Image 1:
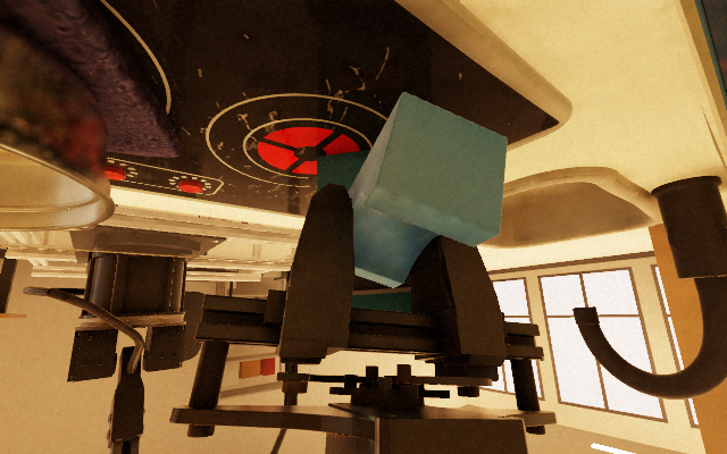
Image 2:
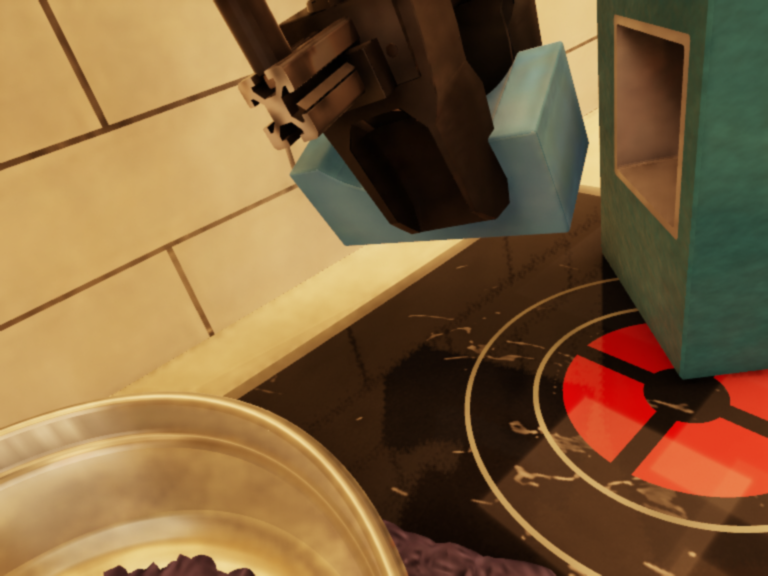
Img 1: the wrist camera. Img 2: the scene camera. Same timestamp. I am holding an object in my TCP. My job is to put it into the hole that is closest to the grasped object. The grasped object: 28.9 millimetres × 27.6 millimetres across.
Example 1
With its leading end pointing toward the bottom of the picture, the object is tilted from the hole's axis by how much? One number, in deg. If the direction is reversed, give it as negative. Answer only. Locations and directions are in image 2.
2
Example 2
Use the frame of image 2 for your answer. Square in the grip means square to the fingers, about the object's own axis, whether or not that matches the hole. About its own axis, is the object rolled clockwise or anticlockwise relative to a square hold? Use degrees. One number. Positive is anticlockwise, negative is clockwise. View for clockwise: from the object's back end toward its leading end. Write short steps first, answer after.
Across its leading end, its midline runs from [550, 81] to [580, 185]
Square in the fingers, that would run from [553, 73] to [578, 193]
So it's rolled about 12° clockwise
Answer: -12
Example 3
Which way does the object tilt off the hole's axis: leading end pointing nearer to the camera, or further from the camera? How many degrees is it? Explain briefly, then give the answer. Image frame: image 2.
If it were straight, the object would be seen about 79° from end-on
It's seen about 105° from end-on
Its back end leans 105 - 79 = 26° further from the camera, so its leading end points nearer to the camera
Answer: nearer, 26 degrees
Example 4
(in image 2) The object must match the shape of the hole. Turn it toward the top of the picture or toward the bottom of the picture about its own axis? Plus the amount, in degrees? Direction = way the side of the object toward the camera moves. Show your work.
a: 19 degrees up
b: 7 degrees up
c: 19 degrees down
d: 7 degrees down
Across its leading end, its midline runs from [550, 81] to [580, 185]
Matched to the hole, that would run from [555, 70] to [576, 197]
So it's rolled about 19° toward the bottom of the picture
Answer: a
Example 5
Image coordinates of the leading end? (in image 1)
[367, 243]
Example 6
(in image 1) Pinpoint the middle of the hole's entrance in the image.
[373, 251]
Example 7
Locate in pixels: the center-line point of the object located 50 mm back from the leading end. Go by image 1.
[425, 183]
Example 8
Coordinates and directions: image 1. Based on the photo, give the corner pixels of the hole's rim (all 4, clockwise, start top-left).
[333, 218], [409, 210], [416, 286], [336, 292]
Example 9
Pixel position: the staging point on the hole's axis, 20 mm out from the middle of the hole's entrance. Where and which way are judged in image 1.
[366, 242]
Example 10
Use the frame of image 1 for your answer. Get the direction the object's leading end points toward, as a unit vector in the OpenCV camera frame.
[-0.28, 0.35, 0.89]
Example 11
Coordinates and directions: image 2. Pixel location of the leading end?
[566, 137]
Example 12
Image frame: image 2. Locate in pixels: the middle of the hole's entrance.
[643, 120]
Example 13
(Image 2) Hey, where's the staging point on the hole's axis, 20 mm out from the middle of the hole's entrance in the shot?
[543, 140]
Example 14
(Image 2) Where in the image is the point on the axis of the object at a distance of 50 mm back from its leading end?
[373, 169]
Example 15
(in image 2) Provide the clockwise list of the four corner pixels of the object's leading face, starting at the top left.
[562, 38], [590, 143], [570, 233], [535, 131]
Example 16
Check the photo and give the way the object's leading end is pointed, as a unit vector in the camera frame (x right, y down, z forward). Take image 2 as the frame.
[0.82, 0.00, -0.57]
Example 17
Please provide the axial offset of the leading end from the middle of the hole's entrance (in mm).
15.3 mm
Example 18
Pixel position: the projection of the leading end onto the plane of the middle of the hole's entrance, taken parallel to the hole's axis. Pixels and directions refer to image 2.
[643, 122]
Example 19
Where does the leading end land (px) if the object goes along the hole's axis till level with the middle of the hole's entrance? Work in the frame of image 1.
[372, 250]
